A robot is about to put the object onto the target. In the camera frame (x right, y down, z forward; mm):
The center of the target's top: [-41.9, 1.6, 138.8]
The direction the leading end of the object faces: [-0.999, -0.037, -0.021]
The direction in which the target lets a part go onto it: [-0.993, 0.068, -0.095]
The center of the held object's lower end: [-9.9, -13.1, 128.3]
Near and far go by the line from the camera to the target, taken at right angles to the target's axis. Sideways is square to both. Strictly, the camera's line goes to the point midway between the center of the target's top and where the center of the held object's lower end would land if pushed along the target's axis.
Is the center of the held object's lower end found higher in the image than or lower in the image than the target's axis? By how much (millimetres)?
13.3 mm higher

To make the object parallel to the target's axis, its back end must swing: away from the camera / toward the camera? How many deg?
5° away

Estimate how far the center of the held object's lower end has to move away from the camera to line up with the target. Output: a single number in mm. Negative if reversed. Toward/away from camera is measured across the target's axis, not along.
12.8

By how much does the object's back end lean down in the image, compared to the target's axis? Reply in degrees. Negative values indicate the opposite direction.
6
